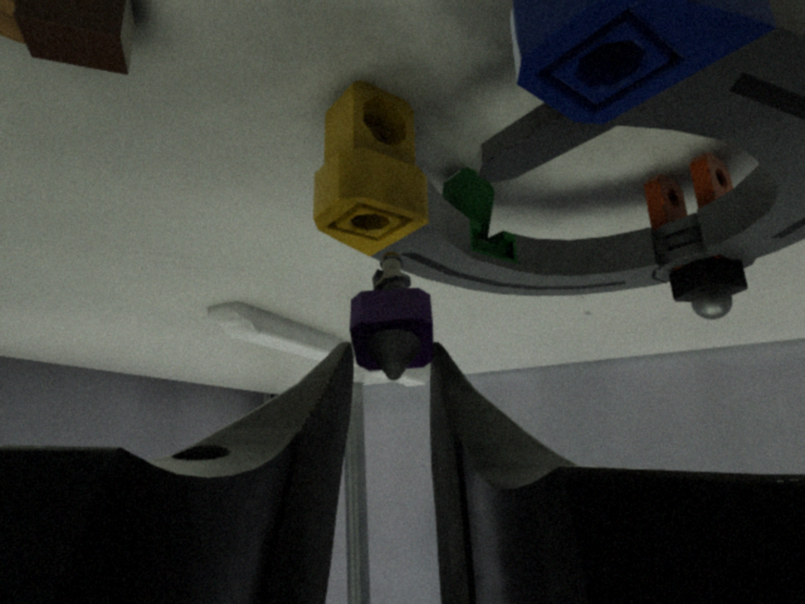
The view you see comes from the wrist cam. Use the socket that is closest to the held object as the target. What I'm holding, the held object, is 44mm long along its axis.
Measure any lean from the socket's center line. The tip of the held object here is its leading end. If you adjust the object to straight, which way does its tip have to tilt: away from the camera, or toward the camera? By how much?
Toward the camera, 25.3 degrees
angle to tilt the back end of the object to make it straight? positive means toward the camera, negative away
-25.3°
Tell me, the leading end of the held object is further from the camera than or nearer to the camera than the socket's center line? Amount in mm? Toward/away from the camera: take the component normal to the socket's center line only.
Nearer, 0.6 mm
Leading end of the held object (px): (391, 257)
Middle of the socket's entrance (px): (370, 223)
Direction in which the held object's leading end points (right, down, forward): [-0.03, -0.74, 0.67]
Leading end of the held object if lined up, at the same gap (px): (370, 258)
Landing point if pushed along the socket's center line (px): (390, 222)
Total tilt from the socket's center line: 25.3°
